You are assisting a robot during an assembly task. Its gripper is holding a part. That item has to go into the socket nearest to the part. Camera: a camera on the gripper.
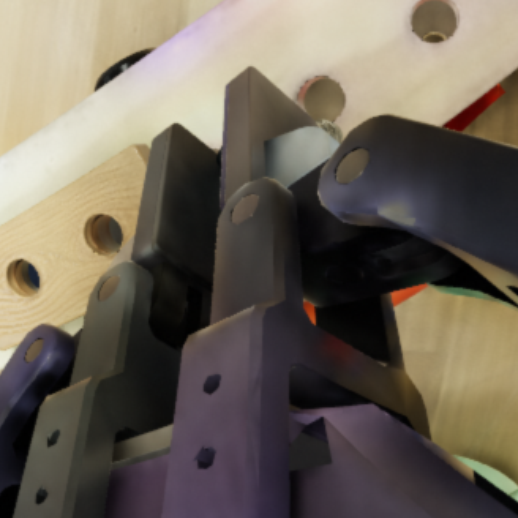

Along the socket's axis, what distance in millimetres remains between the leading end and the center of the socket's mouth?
Unclear from nearly end-on: roughly 0 to 11 mm. A side view would help.

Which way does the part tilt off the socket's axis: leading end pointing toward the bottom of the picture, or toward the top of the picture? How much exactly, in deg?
Hard to tell from this view: somewhere between 45° up and 17° down. I'd look again from closer, or from another side.

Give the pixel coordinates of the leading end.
x=329, y=135

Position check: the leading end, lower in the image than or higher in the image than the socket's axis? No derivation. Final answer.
lower

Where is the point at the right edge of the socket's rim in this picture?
x=345, y=99

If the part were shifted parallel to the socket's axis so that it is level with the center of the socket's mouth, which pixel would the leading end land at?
x=332, y=134

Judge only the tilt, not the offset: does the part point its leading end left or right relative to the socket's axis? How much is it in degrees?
Can't tell exactly from this view: somewhere between 32° left and 30° right. I'd look again from closer, or from another side.

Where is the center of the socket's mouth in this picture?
x=320, y=100
